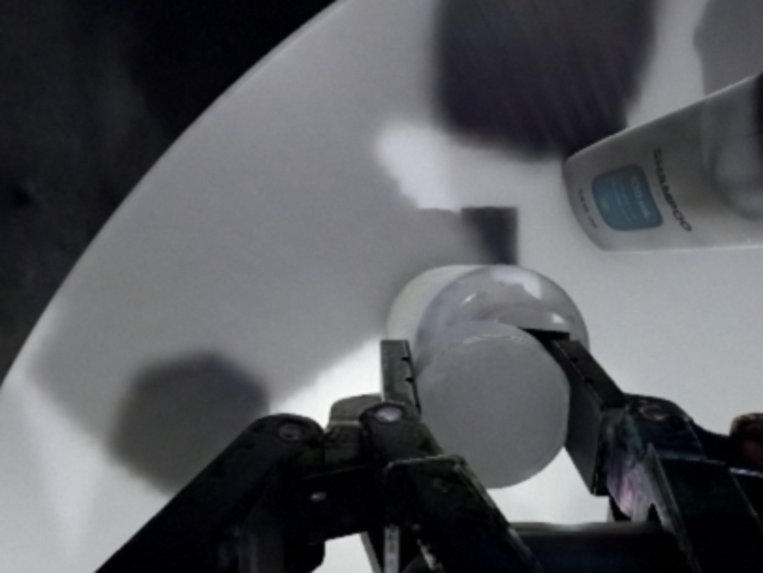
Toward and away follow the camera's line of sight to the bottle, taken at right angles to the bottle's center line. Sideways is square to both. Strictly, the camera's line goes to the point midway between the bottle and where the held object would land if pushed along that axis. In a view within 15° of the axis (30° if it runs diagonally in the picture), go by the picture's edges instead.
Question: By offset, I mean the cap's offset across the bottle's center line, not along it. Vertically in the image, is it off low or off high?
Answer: Low
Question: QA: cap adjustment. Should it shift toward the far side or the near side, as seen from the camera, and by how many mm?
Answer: Far side, 12.3 mm
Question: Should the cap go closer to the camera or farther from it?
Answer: Farther
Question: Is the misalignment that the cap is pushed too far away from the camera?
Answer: No
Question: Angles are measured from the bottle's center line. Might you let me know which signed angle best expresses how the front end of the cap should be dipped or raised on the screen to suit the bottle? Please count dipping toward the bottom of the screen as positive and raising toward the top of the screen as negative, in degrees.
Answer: +13°
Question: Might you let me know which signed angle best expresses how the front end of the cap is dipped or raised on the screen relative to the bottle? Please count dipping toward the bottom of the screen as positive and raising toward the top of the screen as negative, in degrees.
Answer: -13°
